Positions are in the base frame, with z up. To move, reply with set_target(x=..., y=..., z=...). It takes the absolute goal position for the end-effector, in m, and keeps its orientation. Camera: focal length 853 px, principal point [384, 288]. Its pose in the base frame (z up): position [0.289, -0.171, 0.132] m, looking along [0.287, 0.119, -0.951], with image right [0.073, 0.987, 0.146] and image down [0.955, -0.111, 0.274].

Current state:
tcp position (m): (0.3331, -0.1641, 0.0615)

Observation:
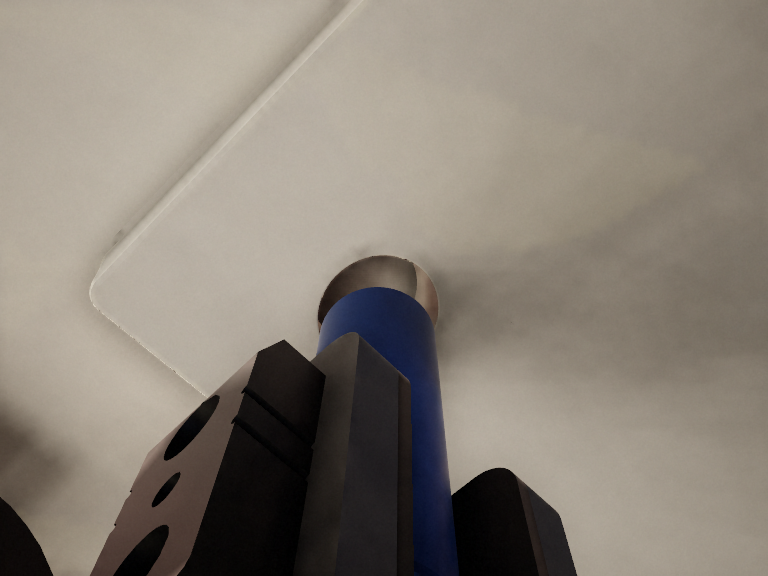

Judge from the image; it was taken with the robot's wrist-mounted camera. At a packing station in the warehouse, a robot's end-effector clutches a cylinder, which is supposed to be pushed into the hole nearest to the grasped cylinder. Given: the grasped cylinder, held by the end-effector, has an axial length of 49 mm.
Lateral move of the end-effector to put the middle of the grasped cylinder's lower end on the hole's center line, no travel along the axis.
set_target(x=0.3313, y=-0.1631, z=0.0615)
